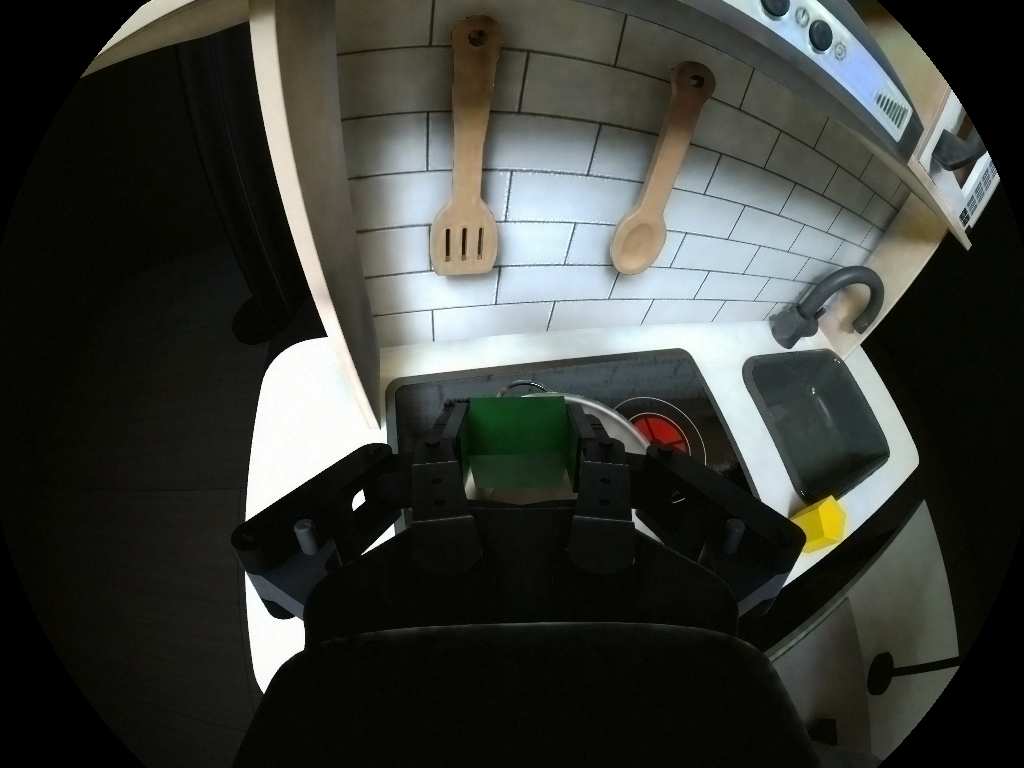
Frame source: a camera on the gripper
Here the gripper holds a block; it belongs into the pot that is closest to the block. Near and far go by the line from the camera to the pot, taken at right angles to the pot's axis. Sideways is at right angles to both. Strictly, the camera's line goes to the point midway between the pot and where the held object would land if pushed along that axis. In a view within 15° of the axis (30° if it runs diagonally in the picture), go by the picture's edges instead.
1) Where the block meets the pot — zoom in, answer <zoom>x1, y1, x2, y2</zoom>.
<zoom>170, 130, 760, 720</zoom>
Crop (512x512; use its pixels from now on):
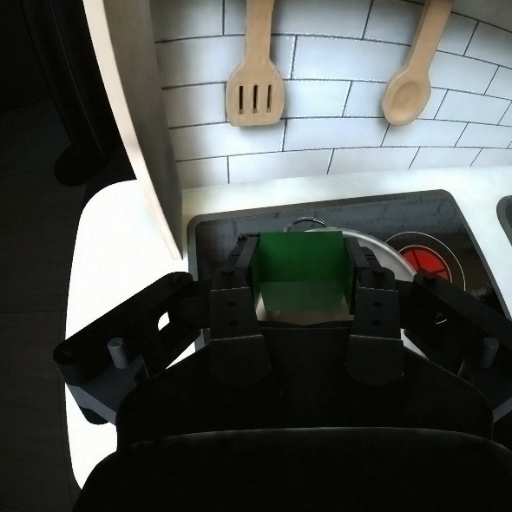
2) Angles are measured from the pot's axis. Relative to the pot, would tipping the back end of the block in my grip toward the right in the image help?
Yes
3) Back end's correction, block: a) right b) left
a
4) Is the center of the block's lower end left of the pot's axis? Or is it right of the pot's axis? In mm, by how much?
28.3 mm left
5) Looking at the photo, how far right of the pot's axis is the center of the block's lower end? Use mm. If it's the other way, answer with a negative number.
-28.3
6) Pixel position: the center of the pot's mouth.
[343, 313]
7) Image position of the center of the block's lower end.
[301, 288]
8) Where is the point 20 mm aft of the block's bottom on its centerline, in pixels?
[301, 271]
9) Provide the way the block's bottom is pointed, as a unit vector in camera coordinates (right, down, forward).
[0.00, 0.60, 0.80]
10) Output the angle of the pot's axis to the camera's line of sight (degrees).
23
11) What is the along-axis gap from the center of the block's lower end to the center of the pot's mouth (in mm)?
16.4
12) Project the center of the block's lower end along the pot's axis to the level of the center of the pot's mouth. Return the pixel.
[297, 298]
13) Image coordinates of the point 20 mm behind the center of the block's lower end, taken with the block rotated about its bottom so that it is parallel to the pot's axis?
[306, 272]
